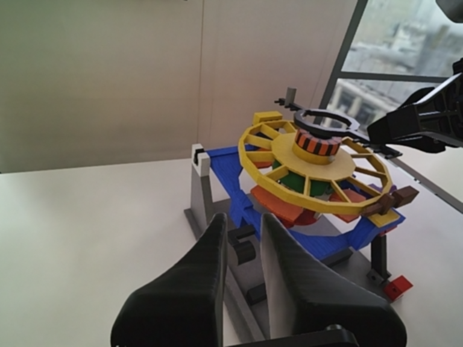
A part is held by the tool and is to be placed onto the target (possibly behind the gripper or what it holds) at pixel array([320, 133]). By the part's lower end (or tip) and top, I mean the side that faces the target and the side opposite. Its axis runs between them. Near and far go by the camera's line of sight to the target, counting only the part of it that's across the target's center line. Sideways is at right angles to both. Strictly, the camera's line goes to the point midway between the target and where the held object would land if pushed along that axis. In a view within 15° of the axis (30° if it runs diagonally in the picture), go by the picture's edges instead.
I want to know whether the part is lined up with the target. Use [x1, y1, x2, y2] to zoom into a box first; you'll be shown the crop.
[240, 40, 410, 210]
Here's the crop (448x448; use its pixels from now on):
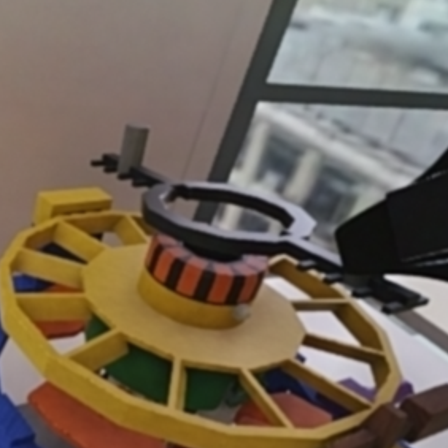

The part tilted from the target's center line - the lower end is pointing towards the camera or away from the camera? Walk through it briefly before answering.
If it were straight, the part would be seen about 69° from end-on
It's seen about 72° from end-on
Its top leans 72 - 69 = 3° away from the camera, so its lower end points towards the camera
Answer: towards
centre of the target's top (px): (211, 246)
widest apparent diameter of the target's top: 117 px
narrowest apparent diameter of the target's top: 45 px
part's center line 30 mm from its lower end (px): (238, 166)
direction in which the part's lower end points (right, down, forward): [-0.07, 0.84, 0.54]
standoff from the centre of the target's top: 15.0 mm
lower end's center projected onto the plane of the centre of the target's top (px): (212, 247)
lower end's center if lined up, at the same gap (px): (221, 221)
